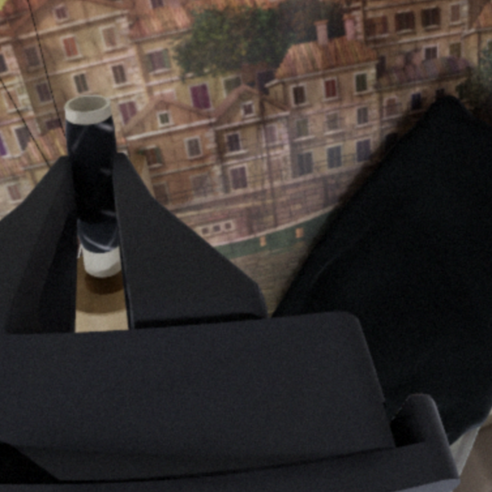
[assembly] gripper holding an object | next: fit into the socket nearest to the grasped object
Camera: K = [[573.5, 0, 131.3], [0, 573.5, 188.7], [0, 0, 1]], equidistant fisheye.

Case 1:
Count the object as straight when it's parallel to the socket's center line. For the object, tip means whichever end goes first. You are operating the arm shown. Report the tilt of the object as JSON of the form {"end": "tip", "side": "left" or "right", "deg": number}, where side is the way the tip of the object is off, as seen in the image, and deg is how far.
{"end": "tip", "side": "left", "deg": 9}

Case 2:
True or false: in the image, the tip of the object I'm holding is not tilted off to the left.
False

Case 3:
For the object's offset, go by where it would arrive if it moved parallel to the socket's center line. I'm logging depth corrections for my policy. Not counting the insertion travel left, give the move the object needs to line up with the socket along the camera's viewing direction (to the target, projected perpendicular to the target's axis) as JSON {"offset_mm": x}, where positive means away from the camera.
{"offset_mm": -2.0}
